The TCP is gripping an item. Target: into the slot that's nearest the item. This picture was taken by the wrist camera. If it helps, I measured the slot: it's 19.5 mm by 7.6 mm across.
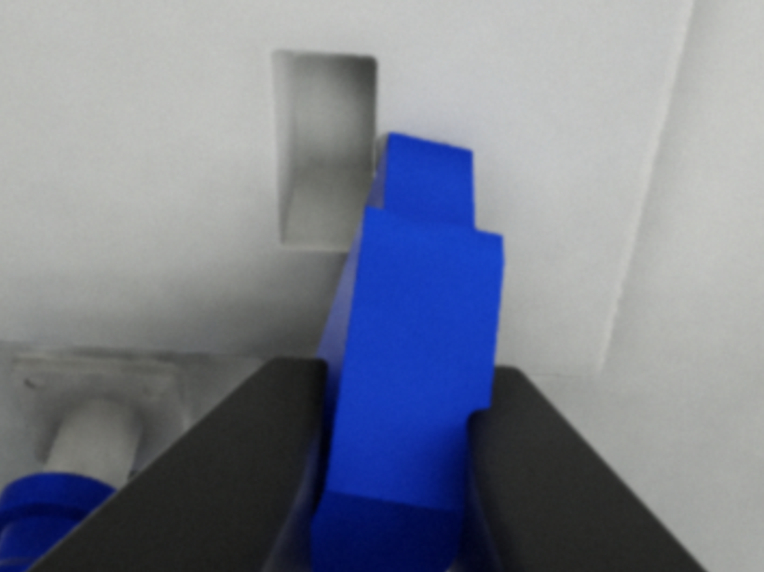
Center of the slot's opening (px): [324, 160]
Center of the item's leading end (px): [400, 226]
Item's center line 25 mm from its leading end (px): [382, 528]
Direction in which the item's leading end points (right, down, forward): [0.02, -0.61, 0.80]
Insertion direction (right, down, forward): [0.04, -0.60, 0.80]
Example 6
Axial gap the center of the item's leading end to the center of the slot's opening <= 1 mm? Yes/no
Yes
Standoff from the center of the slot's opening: 0 mm
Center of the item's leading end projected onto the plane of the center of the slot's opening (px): [400, 222]
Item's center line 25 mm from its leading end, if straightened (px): [375, 526]
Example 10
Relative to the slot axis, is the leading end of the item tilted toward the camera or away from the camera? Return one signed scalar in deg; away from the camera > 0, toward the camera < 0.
0
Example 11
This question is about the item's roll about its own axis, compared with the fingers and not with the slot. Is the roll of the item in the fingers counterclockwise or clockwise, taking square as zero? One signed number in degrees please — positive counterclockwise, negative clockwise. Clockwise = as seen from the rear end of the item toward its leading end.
-12
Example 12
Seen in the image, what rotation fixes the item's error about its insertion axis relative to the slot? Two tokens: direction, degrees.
anticlockwise 13
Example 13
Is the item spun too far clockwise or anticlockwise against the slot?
clockwise
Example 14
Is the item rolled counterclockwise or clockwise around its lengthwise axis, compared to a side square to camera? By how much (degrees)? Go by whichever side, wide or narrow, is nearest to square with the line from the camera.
Clockwise, 12°
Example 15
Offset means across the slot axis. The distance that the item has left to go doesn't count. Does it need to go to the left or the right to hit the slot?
left
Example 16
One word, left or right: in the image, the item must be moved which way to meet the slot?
left
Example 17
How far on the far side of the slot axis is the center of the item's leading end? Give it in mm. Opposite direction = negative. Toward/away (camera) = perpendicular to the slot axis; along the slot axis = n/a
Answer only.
5
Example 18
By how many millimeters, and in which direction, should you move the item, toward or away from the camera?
5 mm toward the camera
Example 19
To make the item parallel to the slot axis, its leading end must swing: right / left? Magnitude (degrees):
Right, 1°
